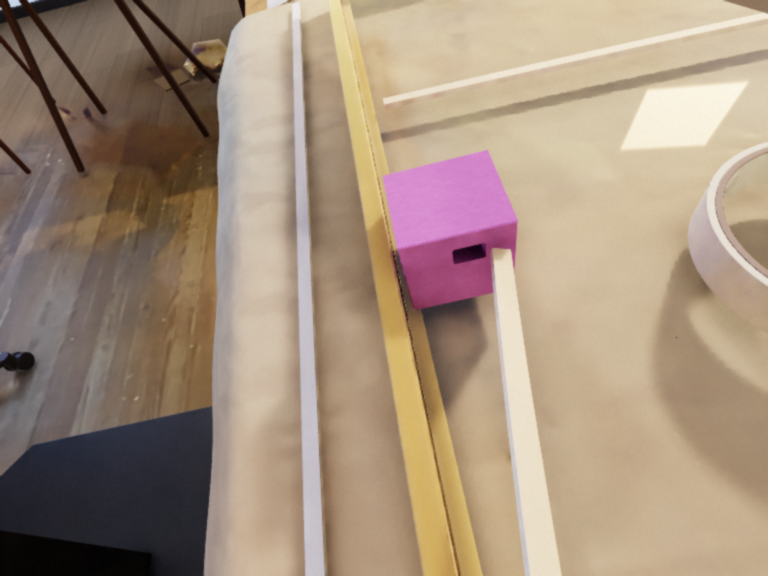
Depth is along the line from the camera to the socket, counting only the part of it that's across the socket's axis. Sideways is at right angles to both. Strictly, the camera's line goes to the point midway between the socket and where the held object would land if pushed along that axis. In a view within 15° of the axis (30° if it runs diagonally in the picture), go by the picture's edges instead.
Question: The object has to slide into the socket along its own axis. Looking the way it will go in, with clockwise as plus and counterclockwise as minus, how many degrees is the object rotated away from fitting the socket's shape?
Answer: +14°

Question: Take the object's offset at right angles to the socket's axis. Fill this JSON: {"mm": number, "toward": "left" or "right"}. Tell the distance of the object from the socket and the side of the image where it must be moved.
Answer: {"mm": 9, "toward": "left"}

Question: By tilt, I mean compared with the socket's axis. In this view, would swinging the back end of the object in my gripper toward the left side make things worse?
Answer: Yes

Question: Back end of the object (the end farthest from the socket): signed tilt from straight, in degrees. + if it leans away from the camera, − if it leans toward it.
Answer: -10°

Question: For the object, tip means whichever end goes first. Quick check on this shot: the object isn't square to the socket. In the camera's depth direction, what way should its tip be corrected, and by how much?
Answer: Toward the camera, 10°
